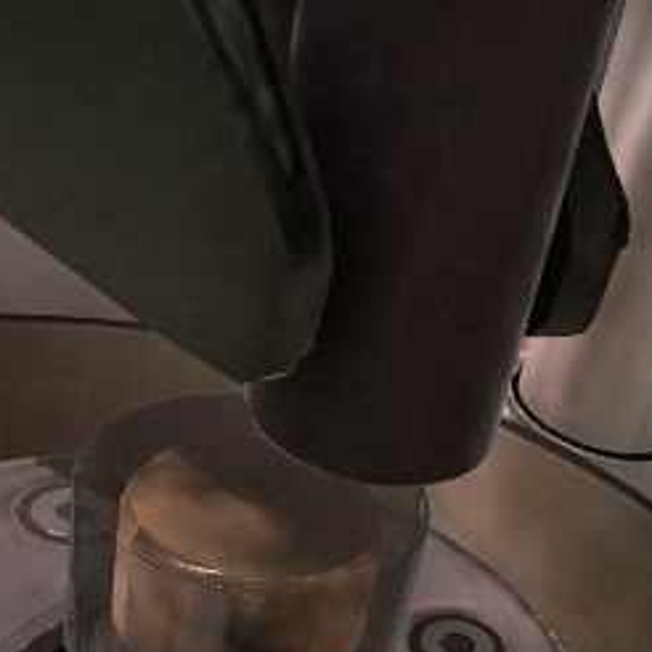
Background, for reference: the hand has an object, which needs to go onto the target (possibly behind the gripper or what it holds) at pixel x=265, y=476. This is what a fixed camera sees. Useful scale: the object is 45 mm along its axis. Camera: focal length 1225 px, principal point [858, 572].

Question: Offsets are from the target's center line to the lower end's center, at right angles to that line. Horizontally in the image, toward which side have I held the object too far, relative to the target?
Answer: The right.
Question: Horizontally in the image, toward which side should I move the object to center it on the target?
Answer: The left.
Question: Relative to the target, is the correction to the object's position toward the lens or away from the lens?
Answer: Toward the lens
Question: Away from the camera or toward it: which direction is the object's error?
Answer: Away from the camera.
